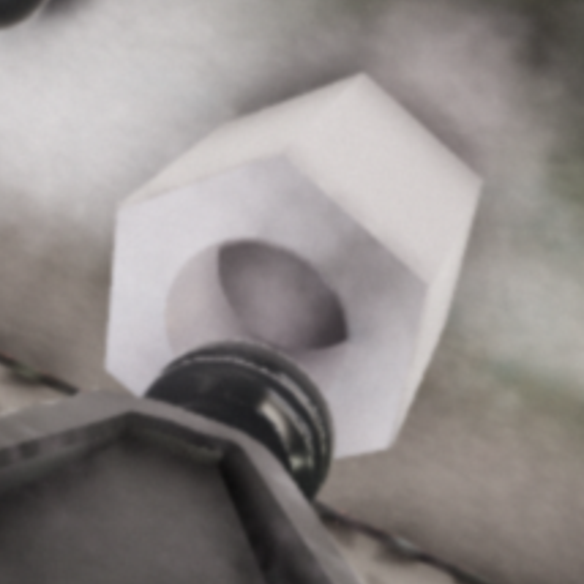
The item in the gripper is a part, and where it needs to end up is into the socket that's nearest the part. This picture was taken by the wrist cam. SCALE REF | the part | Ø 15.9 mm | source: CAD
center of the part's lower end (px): (242, 426)
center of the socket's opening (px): (253, 330)
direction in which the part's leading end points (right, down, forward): [0.38, -0.50, 0.78]
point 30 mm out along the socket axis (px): (119, 507)
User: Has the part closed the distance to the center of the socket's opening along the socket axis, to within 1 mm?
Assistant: no
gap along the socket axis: 11.1 mm
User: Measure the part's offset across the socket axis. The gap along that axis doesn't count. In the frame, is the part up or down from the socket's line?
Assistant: It's down from the line in the frame.
